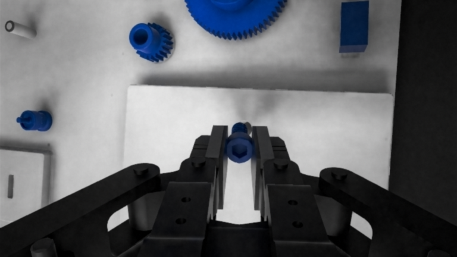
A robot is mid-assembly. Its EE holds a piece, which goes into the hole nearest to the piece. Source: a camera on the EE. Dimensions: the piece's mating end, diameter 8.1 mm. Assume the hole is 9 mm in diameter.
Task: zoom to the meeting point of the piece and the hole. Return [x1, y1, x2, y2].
[190, 80, 290, 180]
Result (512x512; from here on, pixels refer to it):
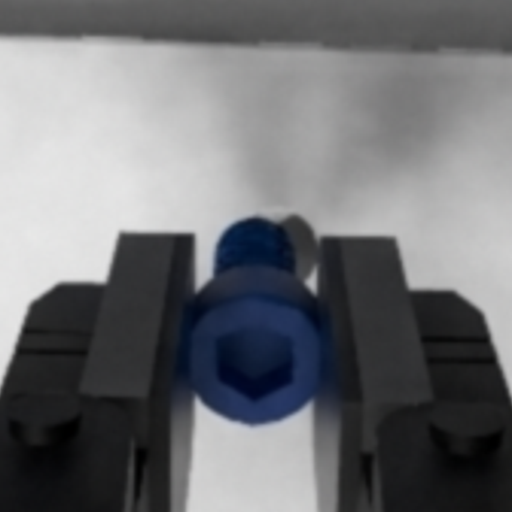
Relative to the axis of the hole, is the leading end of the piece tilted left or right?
Left
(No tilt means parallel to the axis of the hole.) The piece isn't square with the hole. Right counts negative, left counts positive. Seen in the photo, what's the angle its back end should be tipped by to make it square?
13°
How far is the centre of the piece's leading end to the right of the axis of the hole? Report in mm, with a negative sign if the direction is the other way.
0
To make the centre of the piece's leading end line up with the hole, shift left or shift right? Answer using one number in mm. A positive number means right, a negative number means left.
0
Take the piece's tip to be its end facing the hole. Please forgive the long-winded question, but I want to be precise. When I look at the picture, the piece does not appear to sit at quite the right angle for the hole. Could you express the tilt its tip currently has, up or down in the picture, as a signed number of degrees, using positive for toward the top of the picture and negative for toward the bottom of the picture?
+20°
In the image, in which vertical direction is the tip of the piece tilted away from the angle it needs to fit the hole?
Up
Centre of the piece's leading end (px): (254, 253)
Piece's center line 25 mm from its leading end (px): (255, 347)
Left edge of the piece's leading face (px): (214, 256)
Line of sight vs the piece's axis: 20 deg
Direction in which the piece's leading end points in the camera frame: [0.03, -0.34, 0.94]
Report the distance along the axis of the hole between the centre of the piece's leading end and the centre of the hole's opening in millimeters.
Hard to tell when looking along the axis: probably 0 to 15 mm. A look from the side would settle it.
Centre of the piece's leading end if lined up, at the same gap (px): (255, 249)
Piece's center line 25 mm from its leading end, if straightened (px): (187, 251)
